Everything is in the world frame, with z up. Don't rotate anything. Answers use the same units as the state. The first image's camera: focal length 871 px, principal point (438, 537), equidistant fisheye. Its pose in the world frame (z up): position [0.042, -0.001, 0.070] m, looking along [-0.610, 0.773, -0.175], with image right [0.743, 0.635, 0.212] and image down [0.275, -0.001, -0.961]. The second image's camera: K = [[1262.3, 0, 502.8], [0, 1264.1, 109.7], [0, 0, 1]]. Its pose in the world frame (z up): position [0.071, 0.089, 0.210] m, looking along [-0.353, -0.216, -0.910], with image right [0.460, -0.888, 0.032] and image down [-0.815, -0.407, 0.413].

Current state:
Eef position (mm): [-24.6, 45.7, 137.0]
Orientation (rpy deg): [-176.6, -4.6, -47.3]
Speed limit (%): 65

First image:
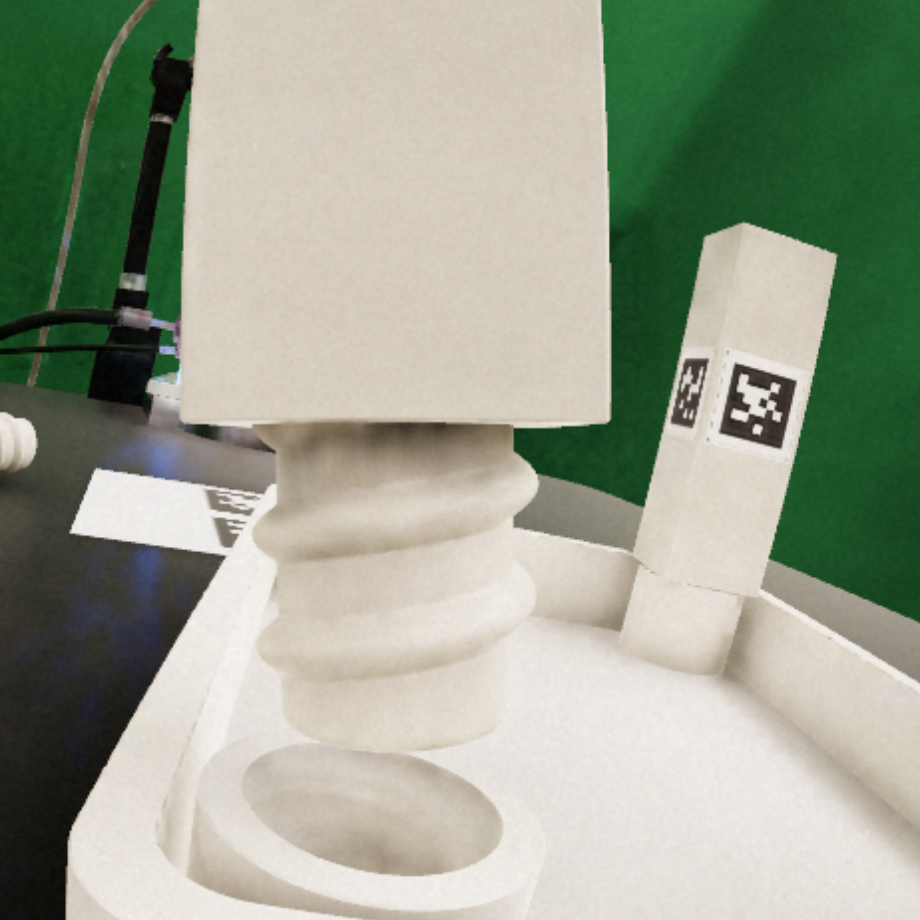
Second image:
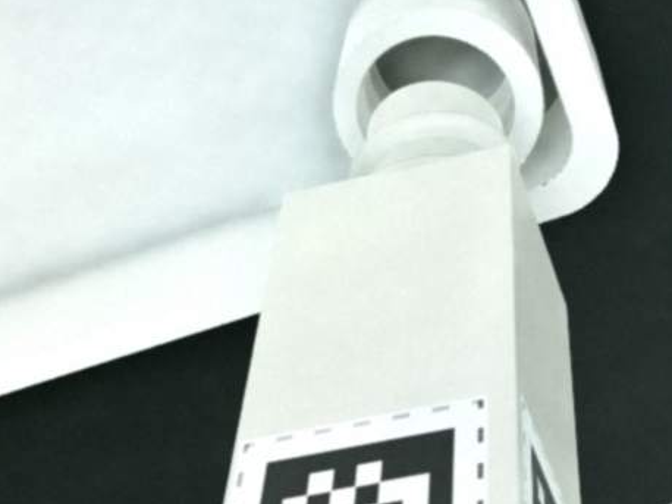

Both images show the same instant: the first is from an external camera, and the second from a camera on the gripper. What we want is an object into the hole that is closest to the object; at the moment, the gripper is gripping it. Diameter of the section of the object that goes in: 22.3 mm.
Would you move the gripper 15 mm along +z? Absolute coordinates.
[-24.6, 45.7, 152.0]
